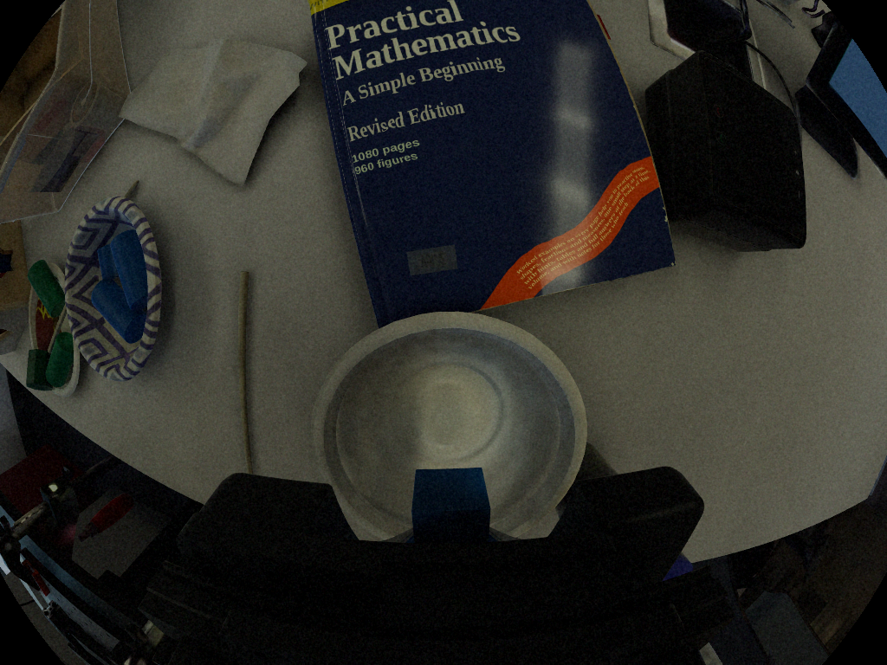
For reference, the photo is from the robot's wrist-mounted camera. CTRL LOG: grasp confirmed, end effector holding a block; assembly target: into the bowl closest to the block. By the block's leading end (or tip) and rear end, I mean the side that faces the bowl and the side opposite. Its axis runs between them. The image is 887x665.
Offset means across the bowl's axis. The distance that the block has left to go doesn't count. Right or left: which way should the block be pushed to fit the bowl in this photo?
It should be pushed to the right.
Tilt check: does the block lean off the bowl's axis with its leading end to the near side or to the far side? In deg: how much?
Near side, 1 degree
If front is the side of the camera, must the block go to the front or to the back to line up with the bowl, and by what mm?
To the front, 19 mm.
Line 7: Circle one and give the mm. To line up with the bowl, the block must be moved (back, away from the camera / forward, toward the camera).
Forward, toward the camera, 19 mm
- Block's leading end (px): (449, 517)
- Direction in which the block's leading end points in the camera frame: [-0.02, -0.19, 0.98]
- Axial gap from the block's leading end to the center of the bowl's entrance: 0.031 m
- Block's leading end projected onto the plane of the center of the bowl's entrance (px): (448, 482)
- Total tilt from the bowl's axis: 1 degree
